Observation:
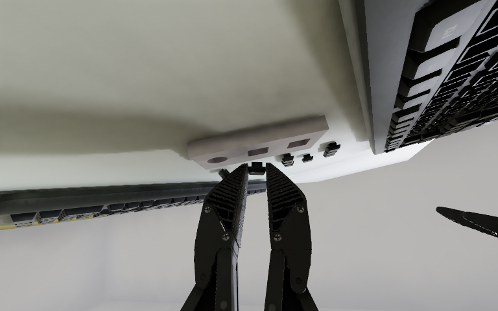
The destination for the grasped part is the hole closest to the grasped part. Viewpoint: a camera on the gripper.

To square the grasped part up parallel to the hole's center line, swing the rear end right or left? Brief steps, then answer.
Leading end at (256, 163)
10 mm back along its center line: (256, 173)
If it were straight, that would be at (259, 173)
The difference has a component of 2.3 px left
At about 1.07 px/mm, that's 2.3 / 1.07 = 2.1 mm
Its rear end leans asin(2.1 / 10) = 12° that way, so its leading end points right
=> right

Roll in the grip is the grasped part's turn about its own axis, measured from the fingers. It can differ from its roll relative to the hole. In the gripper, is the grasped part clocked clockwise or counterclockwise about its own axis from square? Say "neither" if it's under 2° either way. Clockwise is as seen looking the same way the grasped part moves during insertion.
clockwise

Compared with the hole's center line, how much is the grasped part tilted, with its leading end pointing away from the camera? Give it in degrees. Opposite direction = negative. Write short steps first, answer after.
If it were straight, the grasped part would be seen about 78° from end-on
It's seen about 75° from end-on
Its rear end leans 78 - 75 = 3° towards the camera, so its leading end points away from the camera
=> 3

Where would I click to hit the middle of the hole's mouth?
(258, 151)

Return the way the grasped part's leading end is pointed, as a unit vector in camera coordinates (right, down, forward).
[0.02, -0.95, 0.30]

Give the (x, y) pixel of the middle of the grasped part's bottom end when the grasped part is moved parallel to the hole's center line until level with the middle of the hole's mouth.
(254, 153)
